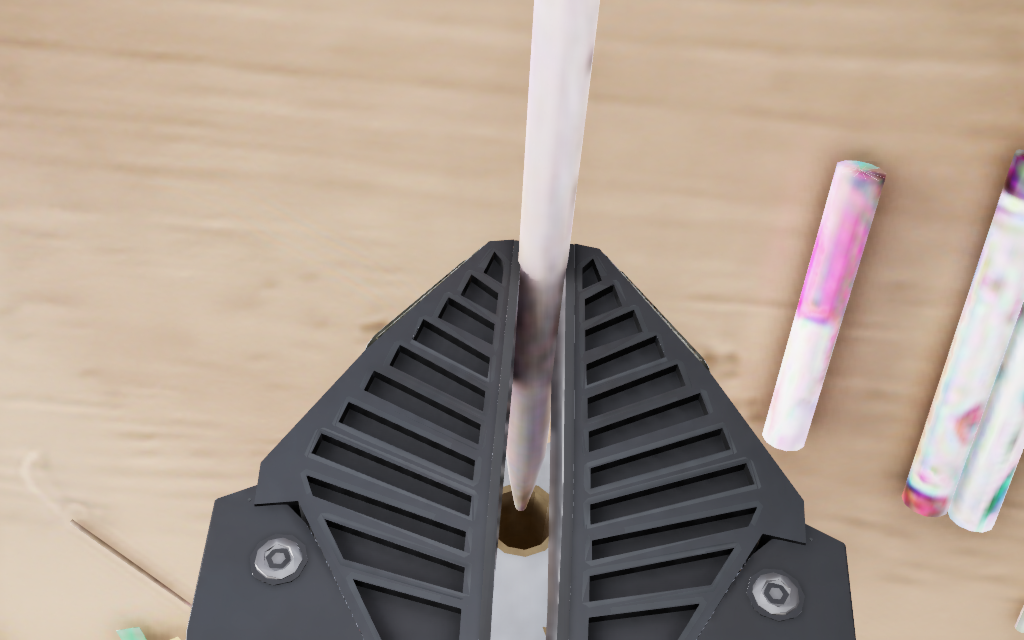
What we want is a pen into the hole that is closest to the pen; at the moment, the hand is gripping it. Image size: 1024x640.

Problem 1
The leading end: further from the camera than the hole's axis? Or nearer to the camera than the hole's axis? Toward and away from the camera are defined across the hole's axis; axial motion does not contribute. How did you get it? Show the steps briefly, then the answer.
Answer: Leading end at [520, 505], hole at [521, 518]
Gap along the axis ≈ 0.3 mm
Pushed straight in, it lands at [520, 506]
Its miss has a component of 12.0 px further from the camera
Scale that way ≈ 5.07 px/mm
Offset = 12.0 / 5.07 = 2.4 mm
=> further

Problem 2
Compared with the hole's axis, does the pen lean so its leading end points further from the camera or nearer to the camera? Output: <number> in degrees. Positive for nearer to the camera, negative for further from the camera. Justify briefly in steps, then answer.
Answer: Leading end at [520, 505]
50 mm back along its center line: [534, 355]
If it were straight, that would be at [538, 354]
The difference has a component of 1.6 px nearer to the camera
At about 5.82 px/mm, that's 1.6 / 5.82 = 0.3 mm
Its back end leans asin(0.3 / 50) = 0° that way
=> 0

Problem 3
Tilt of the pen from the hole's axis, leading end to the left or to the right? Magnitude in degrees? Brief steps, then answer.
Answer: Leading end at [520, 505]
50 mm back along its center line: [534, 355]
If it were straight, that would be at [538, 354]
The difference has a component of 3.6 px to the left
At about 6.98 px/mm, that's 3.6 / 6.98 = 0.5 mm
Its back end leans asin(0.5 / 50) = 1° that way, so its leading end points to the right
=> right, 1°

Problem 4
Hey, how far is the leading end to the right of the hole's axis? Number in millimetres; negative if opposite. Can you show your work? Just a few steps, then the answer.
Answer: Leading end at [520, 505], hole at [521, 518]
Gap along the axis ≈ 0.3 mm
Pushed straight in, it lands at [520, 506]
Its miss has a component of 2.6 px to the left
Scale that way ≈ 5.52 px/mm
Offset = 2.6 / 5.52 = 0.5 mm
=> -0.5
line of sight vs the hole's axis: 25°
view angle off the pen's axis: 25°
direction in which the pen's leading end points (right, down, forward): [-0.03, 0.57, 0.82]
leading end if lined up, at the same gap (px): [521, 518]
